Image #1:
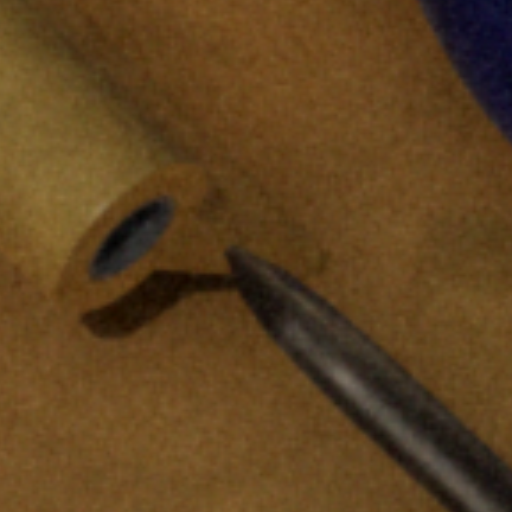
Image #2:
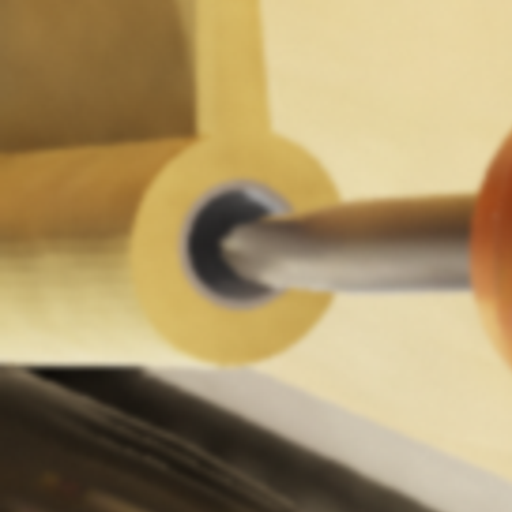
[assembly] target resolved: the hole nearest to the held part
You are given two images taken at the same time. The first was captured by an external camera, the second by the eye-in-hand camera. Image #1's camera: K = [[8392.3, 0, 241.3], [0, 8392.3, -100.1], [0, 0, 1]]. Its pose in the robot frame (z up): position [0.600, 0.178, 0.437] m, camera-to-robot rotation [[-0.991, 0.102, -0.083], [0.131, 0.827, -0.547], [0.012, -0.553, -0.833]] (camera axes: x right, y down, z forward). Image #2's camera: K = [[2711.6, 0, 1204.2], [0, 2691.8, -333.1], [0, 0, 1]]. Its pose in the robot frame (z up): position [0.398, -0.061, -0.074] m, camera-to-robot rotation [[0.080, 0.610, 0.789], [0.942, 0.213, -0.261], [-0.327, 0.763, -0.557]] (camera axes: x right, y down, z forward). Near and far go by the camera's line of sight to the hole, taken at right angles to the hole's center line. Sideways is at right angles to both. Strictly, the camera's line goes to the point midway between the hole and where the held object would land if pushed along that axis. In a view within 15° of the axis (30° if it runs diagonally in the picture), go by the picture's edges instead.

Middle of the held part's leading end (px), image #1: (229, 249)
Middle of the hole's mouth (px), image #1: (131, 238)
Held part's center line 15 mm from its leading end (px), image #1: (355, 375)
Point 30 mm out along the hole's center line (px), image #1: (386, 492)
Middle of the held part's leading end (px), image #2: (226, 247)
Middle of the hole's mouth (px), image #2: (242, 246)
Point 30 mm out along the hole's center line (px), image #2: (501, 236)
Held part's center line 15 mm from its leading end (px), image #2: (353, 246)
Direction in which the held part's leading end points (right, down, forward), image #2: [-0.74, 0.14, 0.65]
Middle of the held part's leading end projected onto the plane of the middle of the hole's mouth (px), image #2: (172, 249)
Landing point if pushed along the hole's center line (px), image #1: (171, 191)
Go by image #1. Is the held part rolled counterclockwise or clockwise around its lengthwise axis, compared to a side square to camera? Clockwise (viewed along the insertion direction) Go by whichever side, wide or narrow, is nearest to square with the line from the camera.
Counterclockwise
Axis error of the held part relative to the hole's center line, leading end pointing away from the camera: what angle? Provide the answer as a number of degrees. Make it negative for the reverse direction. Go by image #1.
0.8
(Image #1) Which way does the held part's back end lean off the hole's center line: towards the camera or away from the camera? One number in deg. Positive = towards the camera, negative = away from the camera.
0.8
